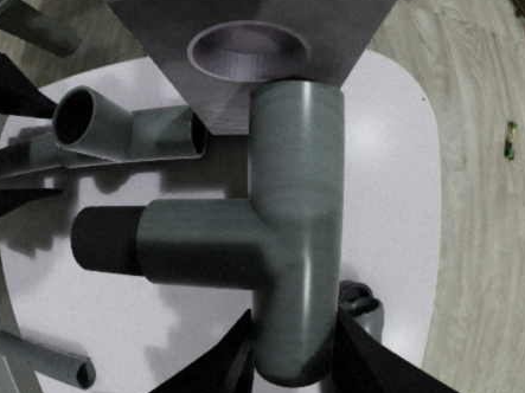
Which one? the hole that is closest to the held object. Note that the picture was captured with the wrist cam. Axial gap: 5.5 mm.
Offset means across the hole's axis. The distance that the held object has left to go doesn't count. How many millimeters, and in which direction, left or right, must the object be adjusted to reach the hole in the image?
14.9 mm, left
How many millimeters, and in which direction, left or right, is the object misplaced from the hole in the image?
14.9 mm, right
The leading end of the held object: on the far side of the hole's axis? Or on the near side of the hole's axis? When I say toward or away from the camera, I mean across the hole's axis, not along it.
far side
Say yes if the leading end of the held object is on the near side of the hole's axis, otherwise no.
no
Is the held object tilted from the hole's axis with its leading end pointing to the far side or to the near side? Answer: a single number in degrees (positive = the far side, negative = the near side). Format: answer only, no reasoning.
-7
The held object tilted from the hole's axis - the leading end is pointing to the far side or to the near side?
near side
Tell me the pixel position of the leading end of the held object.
[297, 94]
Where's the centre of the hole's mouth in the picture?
[249, 56]
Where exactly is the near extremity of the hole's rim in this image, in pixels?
[244, 24]
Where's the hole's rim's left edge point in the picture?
[194, 59]
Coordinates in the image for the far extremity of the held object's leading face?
[293, 105]
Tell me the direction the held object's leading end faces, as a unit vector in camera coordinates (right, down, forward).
[0.01, -0.99, -0.17]
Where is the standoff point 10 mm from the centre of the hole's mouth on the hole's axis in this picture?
[247, 87]
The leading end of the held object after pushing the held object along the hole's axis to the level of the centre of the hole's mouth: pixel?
[296, 80]
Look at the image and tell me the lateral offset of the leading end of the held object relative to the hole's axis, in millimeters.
21.9
